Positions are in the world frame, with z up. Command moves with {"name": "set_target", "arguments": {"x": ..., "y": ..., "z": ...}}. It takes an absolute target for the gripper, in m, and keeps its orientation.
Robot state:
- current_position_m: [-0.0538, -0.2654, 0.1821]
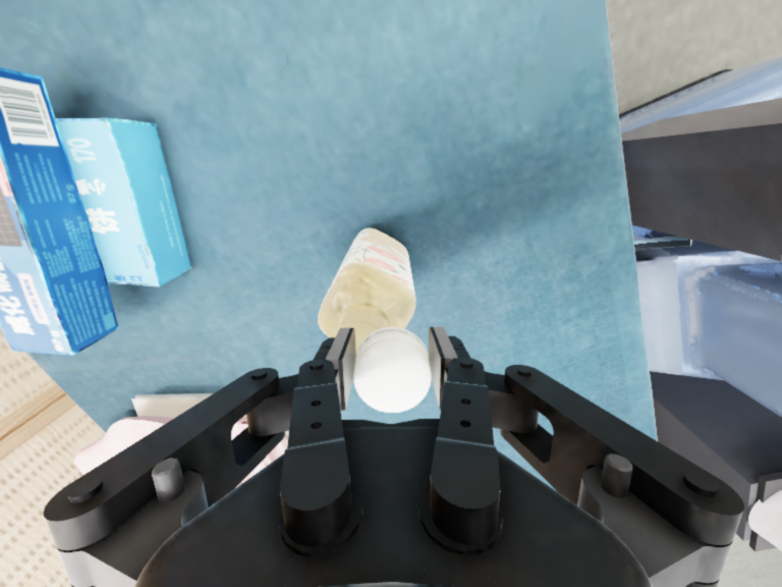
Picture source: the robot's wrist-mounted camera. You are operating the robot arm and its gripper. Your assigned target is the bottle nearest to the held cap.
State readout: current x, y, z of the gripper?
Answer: [-0.0538, -0.2654, 0.1821]
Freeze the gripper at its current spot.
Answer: {"name": "set_target", "arguments": {"x": -0.0538, "y": -0.2654, "z": 0.1821}}
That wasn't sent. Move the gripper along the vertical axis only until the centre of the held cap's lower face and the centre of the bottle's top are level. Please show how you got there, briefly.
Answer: Now at [-0.0538, -0.2654, 0.1821]
Move by [0.0000, 0.0000, -0.0147]
x: -0.0538 + 0.0000 = -0.0538
y: -0.2654 + 0.0000 = -0.2654
z: 0.1821 - 0.0147 = 0.1674
=> {"name": "set_target", "arguments": {"x": -0.0538, "y": -0.2654, "z": 0.1674}}
